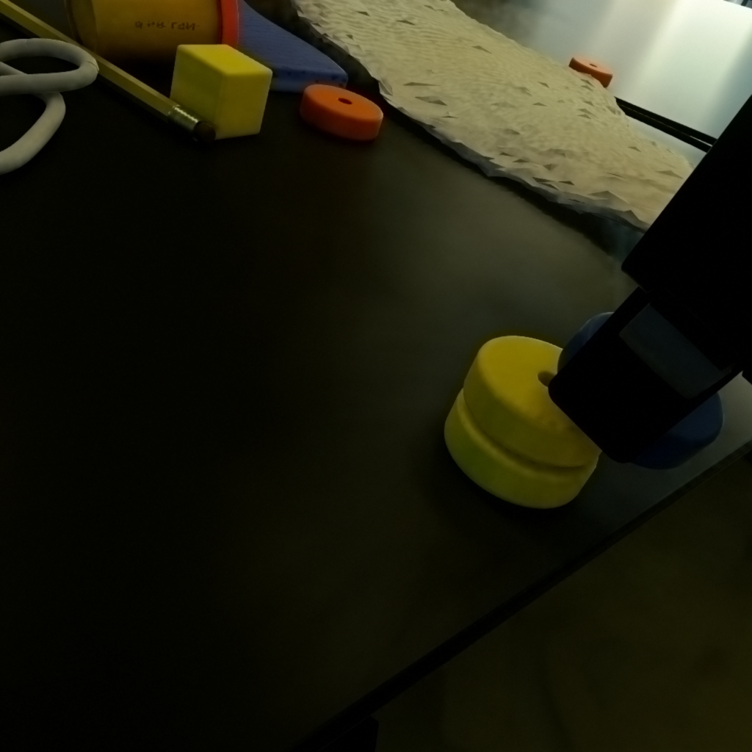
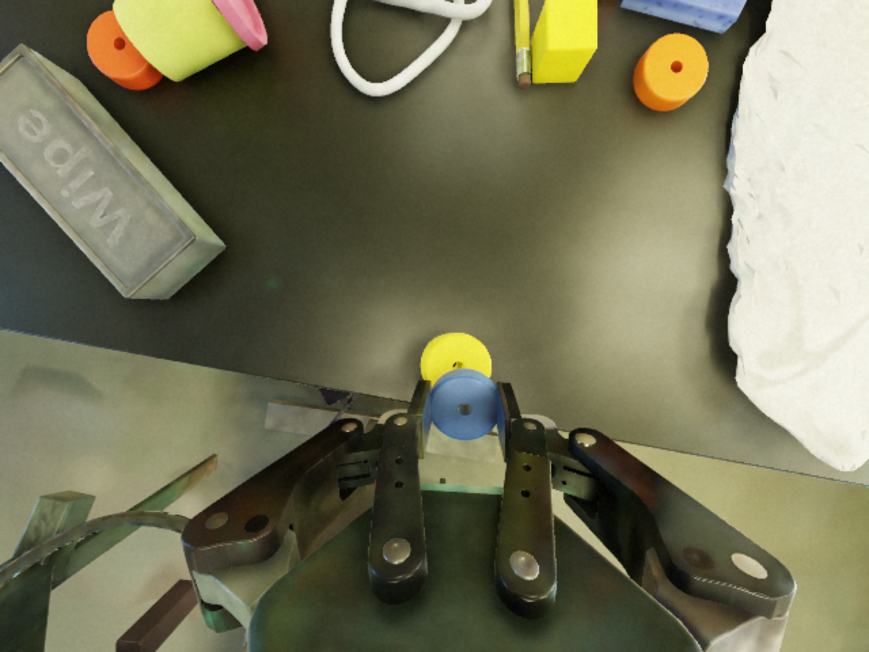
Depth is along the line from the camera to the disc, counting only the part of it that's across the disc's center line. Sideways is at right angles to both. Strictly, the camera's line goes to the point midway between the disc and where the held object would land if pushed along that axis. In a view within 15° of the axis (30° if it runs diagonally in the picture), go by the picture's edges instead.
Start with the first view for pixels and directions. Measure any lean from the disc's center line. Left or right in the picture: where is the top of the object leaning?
Right
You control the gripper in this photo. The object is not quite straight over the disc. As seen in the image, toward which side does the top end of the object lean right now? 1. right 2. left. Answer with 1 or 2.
1
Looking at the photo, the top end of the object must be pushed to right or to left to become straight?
left
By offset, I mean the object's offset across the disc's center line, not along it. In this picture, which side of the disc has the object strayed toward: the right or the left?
It has strayed toward the right.
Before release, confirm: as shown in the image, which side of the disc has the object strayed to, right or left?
Right
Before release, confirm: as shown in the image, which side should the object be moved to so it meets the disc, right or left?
Left
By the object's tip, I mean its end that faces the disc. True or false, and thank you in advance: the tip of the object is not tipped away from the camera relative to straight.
False
